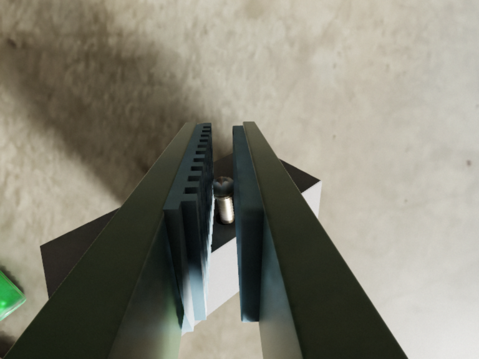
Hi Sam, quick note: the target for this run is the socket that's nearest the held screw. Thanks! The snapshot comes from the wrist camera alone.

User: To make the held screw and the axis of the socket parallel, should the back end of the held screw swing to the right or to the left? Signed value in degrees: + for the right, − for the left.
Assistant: -0.6
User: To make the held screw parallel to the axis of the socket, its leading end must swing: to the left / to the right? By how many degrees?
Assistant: right, 0.6 deg
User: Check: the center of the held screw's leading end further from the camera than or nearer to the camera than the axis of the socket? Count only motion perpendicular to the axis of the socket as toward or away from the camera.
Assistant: nearer
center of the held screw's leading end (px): [227, 219]
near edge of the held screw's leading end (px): [228, 224]
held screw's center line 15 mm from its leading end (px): [221, 183]
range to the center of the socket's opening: 9.0 cm
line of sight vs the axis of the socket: 45.6 deg
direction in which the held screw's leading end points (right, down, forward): [0.09, 0.80, 0.59]
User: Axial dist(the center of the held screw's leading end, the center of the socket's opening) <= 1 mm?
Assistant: yes
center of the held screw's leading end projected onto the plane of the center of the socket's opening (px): [227, 221]
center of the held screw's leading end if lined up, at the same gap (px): [225, 215]
